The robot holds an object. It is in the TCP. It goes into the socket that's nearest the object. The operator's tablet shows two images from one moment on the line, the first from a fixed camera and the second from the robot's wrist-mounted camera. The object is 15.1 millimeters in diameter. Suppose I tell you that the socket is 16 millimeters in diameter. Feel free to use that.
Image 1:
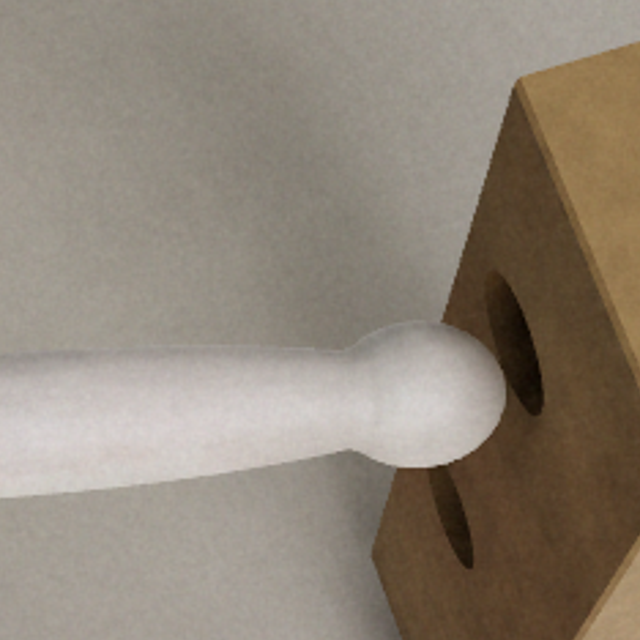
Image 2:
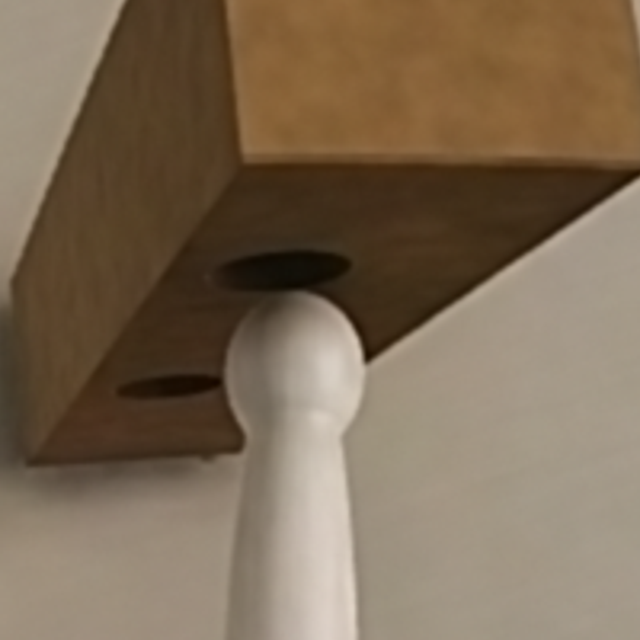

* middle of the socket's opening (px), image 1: x=513, y=342
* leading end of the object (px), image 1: x=502, y=388
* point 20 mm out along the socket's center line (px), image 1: x=331, y=400
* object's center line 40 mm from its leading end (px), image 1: x=126, y=415
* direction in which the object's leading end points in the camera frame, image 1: [0.94, -0.06, 0.34]
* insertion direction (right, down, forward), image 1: [0.93, -0.30, 0.22]
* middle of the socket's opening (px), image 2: x=278, y=271
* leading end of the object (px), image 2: x=296, y=297
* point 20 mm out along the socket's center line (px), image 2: x=297, y=450
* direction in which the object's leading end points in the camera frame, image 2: [0.03, -0.97, 0.24]
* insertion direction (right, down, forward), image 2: [-0.10, -0.99, 0.01]
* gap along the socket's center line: 1.8 mm
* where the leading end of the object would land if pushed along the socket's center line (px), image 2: x=294, y=282
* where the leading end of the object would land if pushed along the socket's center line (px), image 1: x=518, y=383
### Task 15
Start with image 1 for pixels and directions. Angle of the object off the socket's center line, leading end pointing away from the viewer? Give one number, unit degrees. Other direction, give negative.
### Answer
8
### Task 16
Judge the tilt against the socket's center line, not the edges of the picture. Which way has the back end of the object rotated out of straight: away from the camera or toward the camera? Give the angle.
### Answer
Toward the camera, 8°
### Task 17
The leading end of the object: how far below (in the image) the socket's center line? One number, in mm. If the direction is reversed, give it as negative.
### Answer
4.1
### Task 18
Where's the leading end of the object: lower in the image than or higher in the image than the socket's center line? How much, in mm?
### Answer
lower, 4.1 mm
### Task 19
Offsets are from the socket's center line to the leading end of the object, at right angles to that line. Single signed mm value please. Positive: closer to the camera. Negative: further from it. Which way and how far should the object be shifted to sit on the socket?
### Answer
3.4
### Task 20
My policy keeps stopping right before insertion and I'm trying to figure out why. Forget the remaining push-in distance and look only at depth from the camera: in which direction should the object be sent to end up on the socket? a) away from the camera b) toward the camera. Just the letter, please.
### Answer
b
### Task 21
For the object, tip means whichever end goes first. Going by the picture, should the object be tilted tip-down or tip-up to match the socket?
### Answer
tip-up
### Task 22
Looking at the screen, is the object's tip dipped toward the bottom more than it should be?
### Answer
Yes
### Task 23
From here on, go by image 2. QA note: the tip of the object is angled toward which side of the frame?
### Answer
Right
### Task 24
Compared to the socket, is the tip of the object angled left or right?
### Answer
Right.
